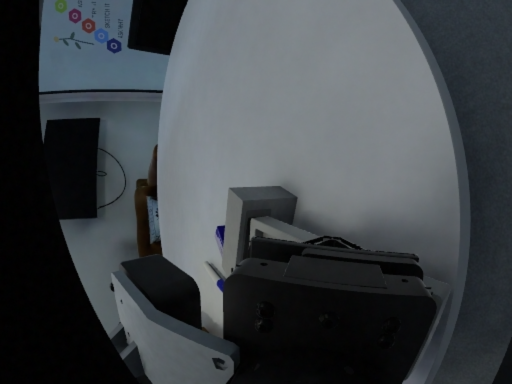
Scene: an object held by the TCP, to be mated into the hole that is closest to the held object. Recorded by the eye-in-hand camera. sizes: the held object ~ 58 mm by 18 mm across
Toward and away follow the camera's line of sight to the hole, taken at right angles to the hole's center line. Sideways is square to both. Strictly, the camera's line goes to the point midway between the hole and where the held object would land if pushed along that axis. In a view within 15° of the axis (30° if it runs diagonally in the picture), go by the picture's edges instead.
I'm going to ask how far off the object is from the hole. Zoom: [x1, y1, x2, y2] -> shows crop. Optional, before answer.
[170, 84, 470, 384]
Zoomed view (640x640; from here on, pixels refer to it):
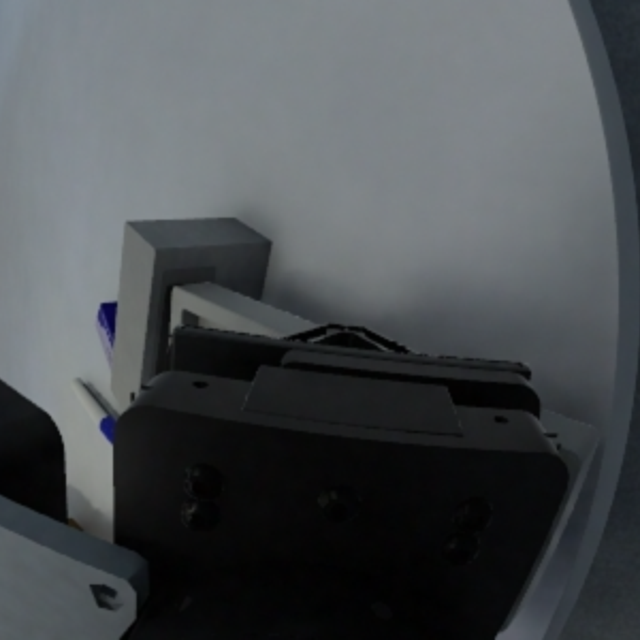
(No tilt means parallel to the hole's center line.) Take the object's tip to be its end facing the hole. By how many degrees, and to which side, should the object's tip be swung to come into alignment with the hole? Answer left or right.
12 degrees, right
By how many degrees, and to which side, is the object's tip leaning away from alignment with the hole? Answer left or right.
12 degrees, left
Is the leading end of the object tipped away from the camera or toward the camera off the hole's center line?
Away
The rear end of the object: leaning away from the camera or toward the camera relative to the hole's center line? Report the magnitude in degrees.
4° toward
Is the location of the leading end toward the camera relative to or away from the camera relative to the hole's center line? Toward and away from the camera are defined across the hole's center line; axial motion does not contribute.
Toward
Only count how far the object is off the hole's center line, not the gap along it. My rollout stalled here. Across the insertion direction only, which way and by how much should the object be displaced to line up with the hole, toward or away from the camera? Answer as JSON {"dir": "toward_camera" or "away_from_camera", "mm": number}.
{"dir": "away_from_camera", "mm": 4}
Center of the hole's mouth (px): (179, 345)
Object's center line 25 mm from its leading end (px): (222, 369)
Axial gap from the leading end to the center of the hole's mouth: 9 mm
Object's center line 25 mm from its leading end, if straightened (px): (214, 381)
